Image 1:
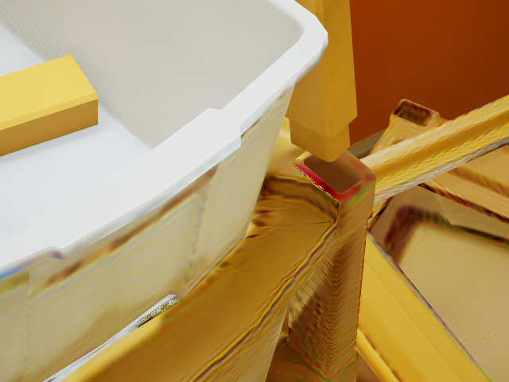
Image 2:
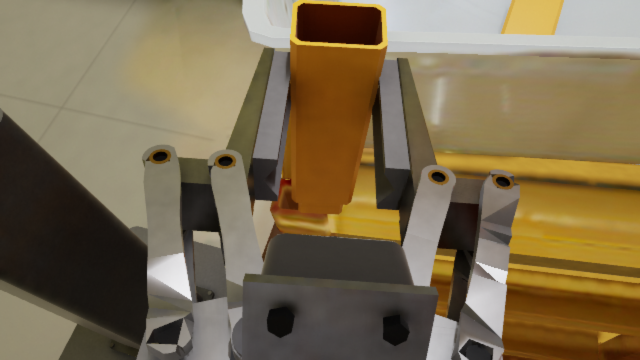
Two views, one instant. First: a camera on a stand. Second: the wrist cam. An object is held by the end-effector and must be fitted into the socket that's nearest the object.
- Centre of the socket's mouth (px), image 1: [333, 169]
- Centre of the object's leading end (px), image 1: [320, 143]
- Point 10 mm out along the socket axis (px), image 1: [334, 155]
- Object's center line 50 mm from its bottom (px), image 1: [313, 63]
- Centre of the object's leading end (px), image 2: [320, 201]
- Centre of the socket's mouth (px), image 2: [301, 198]
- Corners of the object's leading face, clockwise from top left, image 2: [299, 189], [341, 191], [341, 214], [298, 212]
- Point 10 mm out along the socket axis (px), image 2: [299, 190]
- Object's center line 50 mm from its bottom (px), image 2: [324, 158]
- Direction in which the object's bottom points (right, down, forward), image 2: [-0.05, 0.48, 0.87]
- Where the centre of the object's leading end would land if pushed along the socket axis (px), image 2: [320, 205]
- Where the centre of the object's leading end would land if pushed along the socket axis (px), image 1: [319, 149]
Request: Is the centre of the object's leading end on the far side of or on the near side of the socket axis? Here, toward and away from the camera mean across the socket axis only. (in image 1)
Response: Far side
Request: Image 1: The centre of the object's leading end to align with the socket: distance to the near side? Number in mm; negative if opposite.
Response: 11.5
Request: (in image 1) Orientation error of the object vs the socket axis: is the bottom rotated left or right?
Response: Right
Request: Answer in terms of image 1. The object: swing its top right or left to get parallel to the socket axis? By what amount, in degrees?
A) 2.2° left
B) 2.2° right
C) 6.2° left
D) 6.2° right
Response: D
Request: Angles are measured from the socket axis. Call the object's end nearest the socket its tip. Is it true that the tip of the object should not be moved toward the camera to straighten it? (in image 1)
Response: Yes
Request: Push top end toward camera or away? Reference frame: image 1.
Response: toward
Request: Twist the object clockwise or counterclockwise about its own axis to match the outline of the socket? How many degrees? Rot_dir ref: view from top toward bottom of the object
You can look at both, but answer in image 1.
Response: Clockwise, 7.7°
